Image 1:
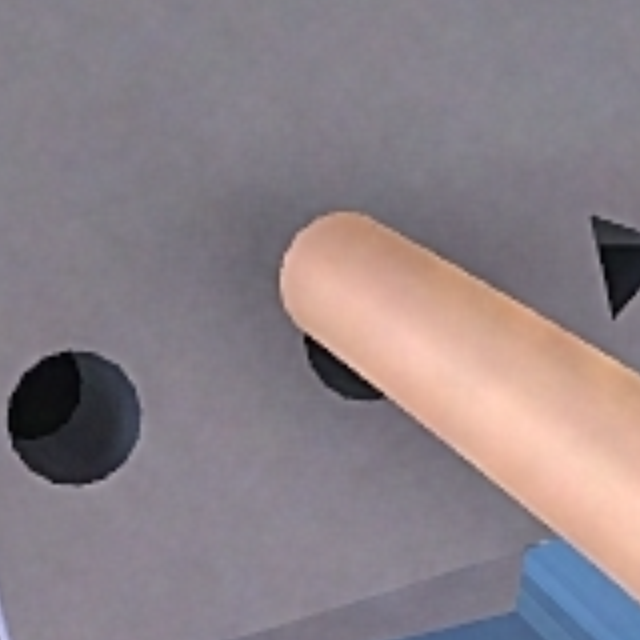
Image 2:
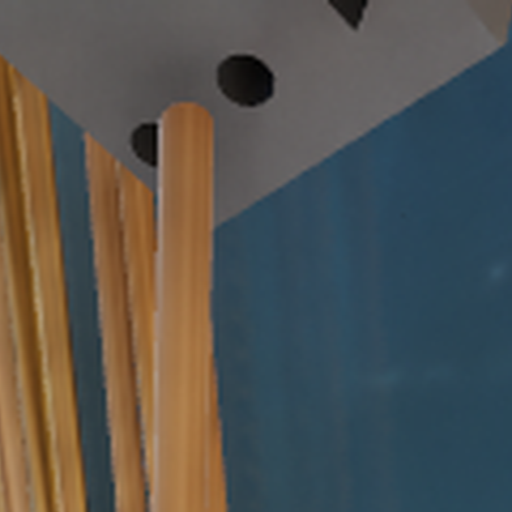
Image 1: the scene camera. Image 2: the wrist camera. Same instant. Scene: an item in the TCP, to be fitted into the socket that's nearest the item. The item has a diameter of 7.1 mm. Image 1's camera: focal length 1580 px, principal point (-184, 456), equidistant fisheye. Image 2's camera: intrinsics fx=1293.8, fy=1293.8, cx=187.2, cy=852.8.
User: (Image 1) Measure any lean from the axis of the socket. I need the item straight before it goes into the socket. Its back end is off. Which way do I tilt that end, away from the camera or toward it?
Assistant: Toward the camera.

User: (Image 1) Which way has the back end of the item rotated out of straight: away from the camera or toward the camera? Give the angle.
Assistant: Away from the camera, 7°

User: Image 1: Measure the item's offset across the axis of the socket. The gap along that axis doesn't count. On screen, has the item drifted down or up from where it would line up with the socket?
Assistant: Up

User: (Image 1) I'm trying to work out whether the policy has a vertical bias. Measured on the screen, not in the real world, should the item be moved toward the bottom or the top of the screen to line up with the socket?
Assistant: Bottom

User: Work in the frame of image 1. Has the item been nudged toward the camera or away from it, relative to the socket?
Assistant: Toward it

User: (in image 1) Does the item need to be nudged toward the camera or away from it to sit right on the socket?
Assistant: Away from it

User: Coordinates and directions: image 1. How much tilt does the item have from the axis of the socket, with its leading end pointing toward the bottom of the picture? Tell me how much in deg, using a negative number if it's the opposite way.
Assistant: -13
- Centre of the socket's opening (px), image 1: (366, 335)
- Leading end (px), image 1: (336, 274)
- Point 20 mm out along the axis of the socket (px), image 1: (497, 356)
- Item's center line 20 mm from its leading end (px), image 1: (513, 393)
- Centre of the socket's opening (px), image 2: (245, 80)
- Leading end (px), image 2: (186, 119)
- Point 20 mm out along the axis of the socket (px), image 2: (211, 198)
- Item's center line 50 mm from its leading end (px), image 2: (180, 477)
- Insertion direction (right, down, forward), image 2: [0.23, -0.93, 0.28]
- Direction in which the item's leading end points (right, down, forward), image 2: [0.02, -0.99, 0.14]
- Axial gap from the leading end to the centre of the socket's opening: 9 mm
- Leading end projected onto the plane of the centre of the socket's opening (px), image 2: (201, 68)
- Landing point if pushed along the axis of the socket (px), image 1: (292, 272)

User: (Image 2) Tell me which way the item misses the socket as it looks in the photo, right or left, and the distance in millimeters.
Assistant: Left, 6 millimeters

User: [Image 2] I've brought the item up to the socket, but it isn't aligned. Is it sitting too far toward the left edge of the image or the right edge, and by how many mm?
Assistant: The left edge, 6 mm
